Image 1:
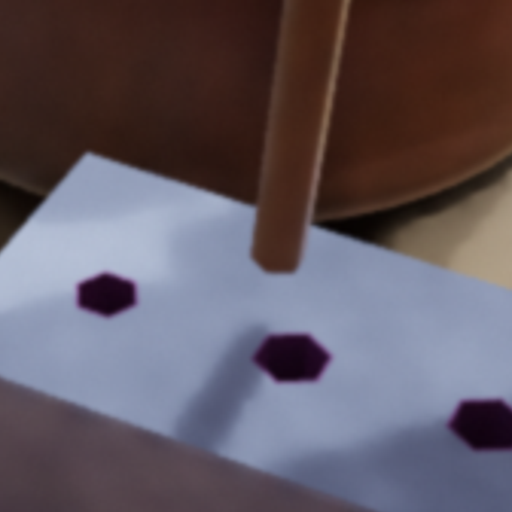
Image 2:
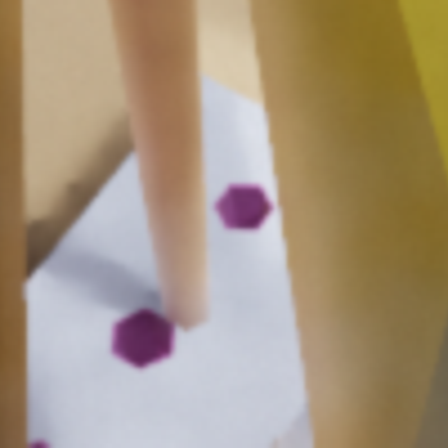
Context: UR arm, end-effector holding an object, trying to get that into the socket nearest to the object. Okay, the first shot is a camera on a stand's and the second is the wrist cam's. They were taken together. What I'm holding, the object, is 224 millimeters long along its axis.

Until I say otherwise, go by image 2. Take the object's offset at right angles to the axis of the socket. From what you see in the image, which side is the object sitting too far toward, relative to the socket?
The right
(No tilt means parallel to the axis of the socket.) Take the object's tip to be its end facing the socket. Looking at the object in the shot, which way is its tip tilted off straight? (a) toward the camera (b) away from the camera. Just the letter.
b
